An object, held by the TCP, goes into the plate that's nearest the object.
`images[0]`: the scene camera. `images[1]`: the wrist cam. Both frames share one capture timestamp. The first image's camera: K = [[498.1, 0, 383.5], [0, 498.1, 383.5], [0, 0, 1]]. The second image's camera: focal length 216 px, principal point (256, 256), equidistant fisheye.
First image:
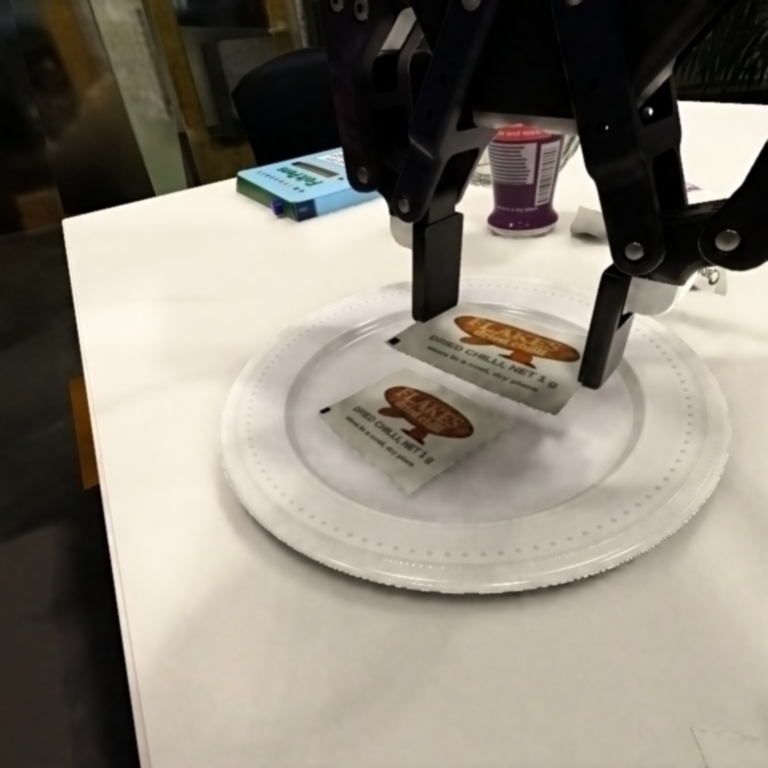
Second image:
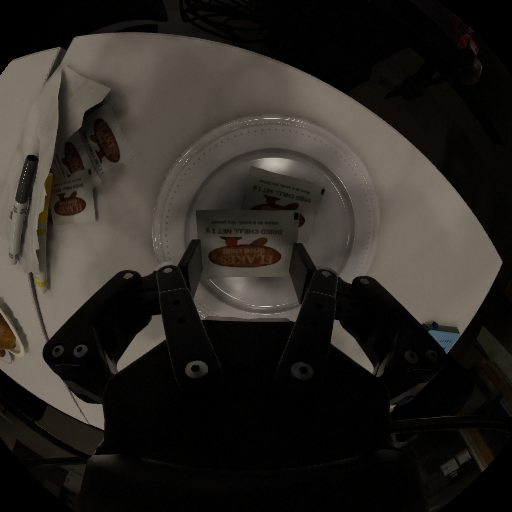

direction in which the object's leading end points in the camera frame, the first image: [0.03, 0.82, 0.57]
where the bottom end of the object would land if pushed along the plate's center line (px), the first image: (497, 400)

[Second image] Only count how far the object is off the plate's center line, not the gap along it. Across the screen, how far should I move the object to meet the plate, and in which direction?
19.5 mm to the right

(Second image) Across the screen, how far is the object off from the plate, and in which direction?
19.5 mm to the left
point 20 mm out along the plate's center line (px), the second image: (281, 253)
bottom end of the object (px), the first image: (498, 350)
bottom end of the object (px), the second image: (247, 245)

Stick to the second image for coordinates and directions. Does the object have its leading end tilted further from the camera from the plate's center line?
no
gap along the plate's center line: 22.1 mm
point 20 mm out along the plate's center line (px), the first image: (452, 329)

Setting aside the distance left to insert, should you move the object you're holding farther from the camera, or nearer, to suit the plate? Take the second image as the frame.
Farther

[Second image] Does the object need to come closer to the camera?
No.

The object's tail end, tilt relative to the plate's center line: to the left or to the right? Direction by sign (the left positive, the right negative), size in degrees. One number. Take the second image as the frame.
4

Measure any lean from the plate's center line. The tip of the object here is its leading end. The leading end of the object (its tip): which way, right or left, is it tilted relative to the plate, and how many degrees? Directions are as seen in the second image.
Right, 4°
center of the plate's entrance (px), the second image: (276, 243)
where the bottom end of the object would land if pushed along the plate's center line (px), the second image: (245, 234)
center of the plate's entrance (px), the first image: (454, 372)
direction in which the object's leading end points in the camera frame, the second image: [-0.04, -0.46, 0.89]
